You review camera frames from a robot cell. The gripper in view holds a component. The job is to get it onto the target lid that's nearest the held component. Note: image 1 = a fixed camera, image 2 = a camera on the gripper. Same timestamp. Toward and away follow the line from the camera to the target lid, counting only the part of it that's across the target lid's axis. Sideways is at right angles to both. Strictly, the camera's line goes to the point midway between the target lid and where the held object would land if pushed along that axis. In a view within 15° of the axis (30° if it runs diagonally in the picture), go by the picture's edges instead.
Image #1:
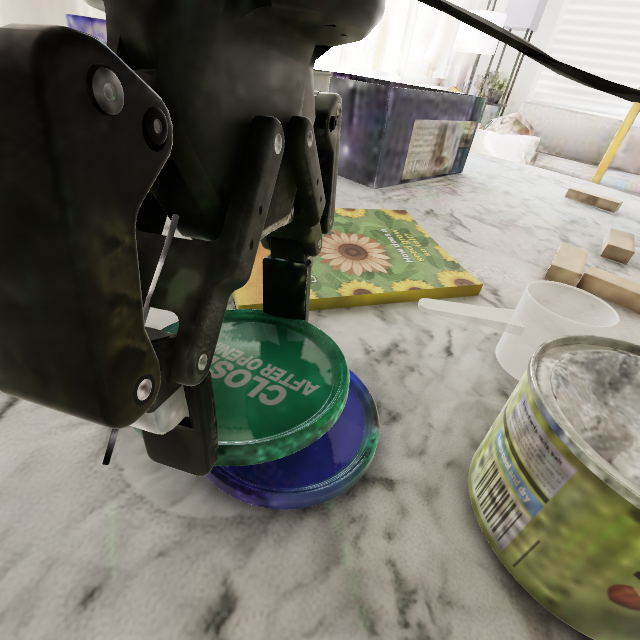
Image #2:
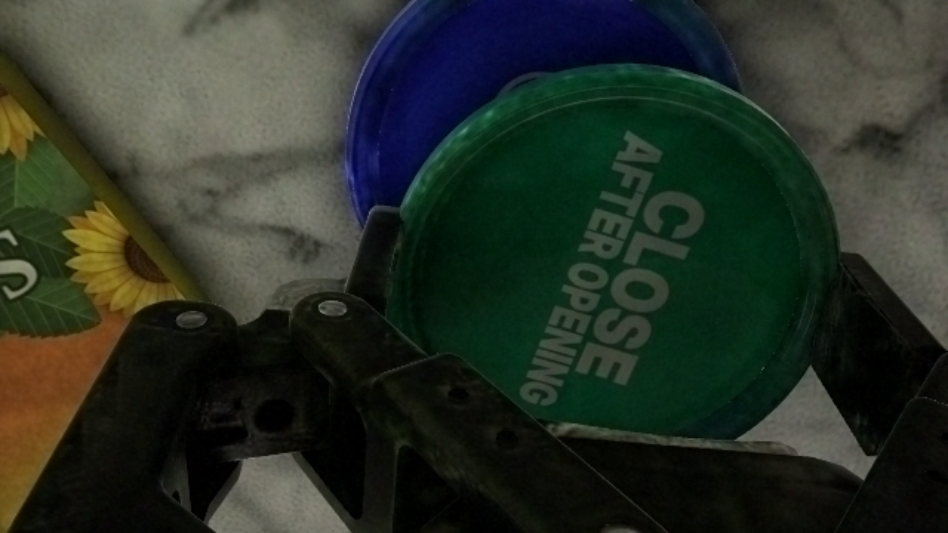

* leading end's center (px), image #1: (242, 376)
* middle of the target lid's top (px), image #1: (287, 406)
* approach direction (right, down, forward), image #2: [-0.07, -0.39, 0.92]
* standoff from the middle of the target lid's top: 21.2 mm
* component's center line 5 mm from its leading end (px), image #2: (610, 294)
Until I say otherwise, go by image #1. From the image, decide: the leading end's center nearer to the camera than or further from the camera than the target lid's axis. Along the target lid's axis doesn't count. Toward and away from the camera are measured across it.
nearer
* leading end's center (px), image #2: (607, 283)
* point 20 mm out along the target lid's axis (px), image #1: (291, 375)
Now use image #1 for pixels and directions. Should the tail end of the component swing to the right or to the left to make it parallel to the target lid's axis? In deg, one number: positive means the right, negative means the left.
1
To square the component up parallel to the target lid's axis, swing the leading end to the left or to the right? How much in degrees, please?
left, 1 deg
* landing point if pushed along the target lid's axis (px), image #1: (242, 410)
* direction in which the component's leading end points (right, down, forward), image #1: [-0.10, 0.86, 0.51]
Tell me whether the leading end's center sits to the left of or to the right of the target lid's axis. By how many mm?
left, 19.9 mm
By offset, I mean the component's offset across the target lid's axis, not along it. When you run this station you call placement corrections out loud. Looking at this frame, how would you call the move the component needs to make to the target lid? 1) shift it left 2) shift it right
2
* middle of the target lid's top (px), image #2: (550, 164)
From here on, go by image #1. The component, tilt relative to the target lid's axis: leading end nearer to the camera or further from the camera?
nearer
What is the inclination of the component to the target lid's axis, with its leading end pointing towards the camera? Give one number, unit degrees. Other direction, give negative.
5
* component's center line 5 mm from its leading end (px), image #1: (242, 366)
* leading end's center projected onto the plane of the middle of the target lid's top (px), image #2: (586, 243)
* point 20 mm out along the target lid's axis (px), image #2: (567, 194)
